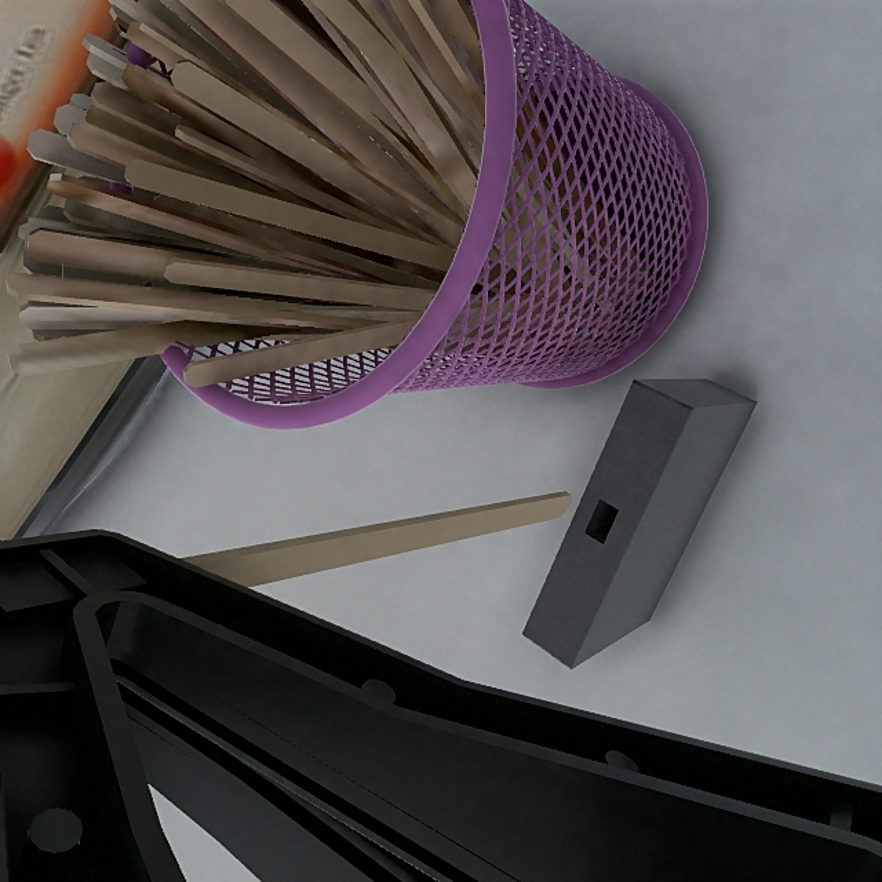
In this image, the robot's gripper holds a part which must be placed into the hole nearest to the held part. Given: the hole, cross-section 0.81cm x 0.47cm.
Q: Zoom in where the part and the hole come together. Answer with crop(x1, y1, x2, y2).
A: crop(470, 350, 740, 620)
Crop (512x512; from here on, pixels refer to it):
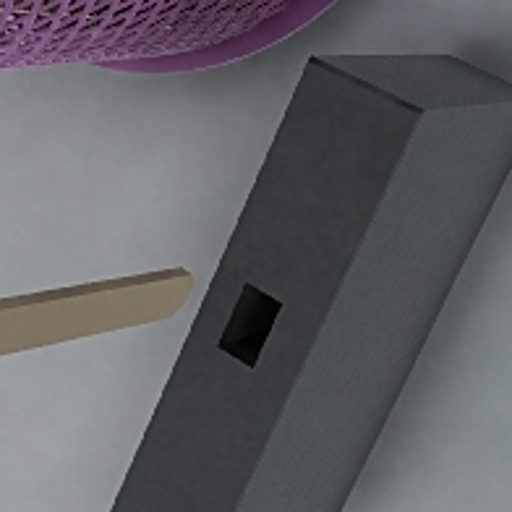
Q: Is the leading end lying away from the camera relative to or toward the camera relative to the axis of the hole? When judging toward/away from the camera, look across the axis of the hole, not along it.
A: toward
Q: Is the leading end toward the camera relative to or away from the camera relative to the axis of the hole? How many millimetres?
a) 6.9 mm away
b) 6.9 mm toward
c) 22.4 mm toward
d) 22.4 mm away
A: b
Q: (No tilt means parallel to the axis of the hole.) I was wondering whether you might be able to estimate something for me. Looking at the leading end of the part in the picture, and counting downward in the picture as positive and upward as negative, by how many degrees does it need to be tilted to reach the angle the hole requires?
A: -2°
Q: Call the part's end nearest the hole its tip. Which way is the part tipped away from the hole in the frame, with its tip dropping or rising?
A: dropping
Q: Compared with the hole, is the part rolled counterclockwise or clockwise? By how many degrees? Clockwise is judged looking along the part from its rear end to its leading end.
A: clockwise, 4°
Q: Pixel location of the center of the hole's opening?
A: [249, 325]
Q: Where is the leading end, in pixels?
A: [183, 290]
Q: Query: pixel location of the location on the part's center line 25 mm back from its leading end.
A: [31, 321]
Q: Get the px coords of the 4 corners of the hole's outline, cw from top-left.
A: [245, 282], [282, 303], [253, 368], [216, 346]
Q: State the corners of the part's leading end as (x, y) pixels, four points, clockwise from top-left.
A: [189, 265], [200, 273], [178, 316], [167, 308]
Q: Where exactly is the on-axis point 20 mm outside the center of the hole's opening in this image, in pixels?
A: [160, 355]
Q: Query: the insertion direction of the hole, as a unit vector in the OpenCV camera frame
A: [0.59, -0.06, 0.81]
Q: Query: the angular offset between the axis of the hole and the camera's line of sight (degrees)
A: 27°
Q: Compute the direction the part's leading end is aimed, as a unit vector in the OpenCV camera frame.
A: [0.60, -0.04, 0.80]
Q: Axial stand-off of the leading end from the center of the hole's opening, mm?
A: 24.4 mm
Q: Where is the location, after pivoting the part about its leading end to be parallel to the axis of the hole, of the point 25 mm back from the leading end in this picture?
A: [37, 330]
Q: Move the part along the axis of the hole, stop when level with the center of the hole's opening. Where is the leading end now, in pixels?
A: [291, 261]
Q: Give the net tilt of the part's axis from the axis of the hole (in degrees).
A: 2°
